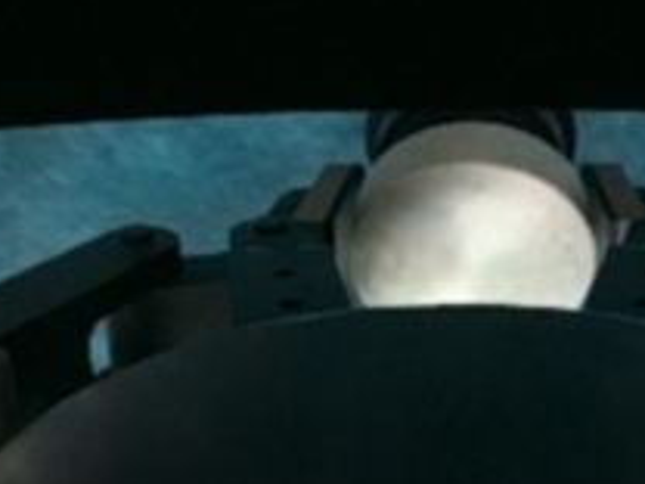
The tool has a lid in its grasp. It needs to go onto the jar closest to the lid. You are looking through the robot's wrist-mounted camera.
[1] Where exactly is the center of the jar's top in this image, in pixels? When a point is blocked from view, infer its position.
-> (469, 181)

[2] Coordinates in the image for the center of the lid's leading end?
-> (472, 220)

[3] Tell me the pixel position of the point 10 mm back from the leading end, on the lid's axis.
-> (472, 257)

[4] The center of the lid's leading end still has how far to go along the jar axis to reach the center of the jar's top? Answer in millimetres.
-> 8.8 mm

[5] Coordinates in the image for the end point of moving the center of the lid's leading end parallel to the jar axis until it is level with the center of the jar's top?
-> (472, 191)

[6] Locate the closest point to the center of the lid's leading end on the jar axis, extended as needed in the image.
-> (468, 210)

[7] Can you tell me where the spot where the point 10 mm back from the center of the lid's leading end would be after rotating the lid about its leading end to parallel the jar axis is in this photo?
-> (471, 256)

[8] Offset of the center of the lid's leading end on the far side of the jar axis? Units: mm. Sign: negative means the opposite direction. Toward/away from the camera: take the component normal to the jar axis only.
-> 2.0

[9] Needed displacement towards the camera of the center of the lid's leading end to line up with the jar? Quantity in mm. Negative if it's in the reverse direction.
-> 2.0

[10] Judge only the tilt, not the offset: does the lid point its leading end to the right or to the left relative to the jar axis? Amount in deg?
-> 0°

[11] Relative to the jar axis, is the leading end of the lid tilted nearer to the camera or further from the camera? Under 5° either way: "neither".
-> neither

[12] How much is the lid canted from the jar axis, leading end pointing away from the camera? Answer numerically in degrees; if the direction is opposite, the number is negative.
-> -1
